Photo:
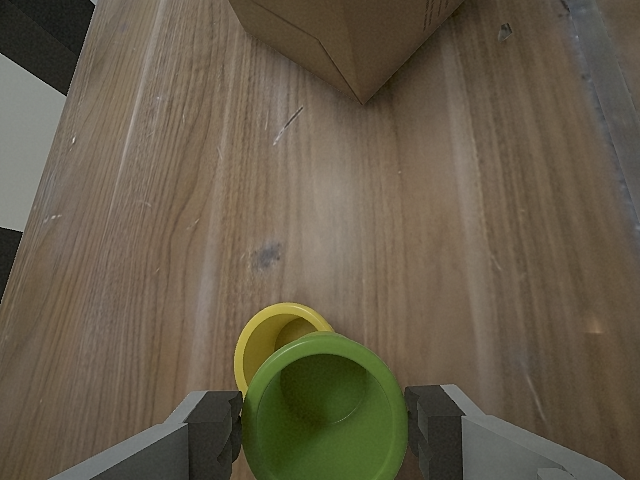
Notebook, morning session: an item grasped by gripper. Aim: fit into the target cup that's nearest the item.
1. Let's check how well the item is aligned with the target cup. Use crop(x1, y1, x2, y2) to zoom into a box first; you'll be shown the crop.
crop(190, 160, 510, 480)
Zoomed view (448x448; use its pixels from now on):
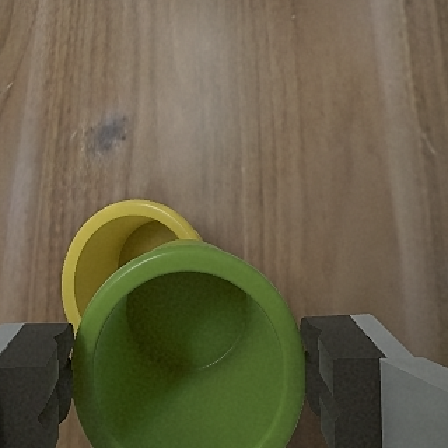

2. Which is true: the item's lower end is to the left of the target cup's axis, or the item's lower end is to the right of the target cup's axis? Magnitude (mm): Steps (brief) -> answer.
Leading end at (187, 303), target cup at (131, 282)
Gap along the axis ≈ 5.9 mm
Pushed straight in, it lands at (191, 299)
Its miss has a component of 60.5 px right
Scale that way ≈ 2.86 px/mm
Offset = 60.5 / 2.86 = 21.2 mm
Answer: right, 21.2 mm

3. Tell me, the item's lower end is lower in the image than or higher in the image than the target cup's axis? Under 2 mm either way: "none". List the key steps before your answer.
Leading end at (187, 303), target cup at (131, 282)
Gap along the axis ≈ 5.9 mm
Pushed straight in, it lands at (191, 299)
Its miss has a component of 14.2 px toward the bottom of the picture
Scale that way ≈ 3.27 px/mm
Offset = 14.2 / 3.27 = 4.3 mm
Answer: lower

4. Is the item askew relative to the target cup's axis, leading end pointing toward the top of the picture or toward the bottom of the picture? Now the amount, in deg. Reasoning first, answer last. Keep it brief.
Leading end at (187, 303)
30 mm back along its center line: (187, 356)
If it were straight, that would be at (156, 333)
The difference has a component of 21.9 px toward the bottom of the picture
At about 4.85 px/mm, that's 21.9 / 4.85 = 4.5 mm
Its tail end leans asin(4.5 / 30) = 9° that way, so its leading end points toward the top of the picture
Answer: up, 9°

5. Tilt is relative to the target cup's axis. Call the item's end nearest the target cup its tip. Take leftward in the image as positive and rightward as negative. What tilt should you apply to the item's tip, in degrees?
-14°

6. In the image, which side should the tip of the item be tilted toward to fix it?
Right
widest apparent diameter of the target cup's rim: 142 px
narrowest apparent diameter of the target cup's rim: 120 px
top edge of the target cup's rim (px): (133, 214)
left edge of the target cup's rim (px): (72, 279)
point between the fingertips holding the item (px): (187, 347)
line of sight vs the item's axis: 21°
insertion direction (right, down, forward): [0.26, 0.25, 0.93]
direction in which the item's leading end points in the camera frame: [0.01, 0.11, 0.99]
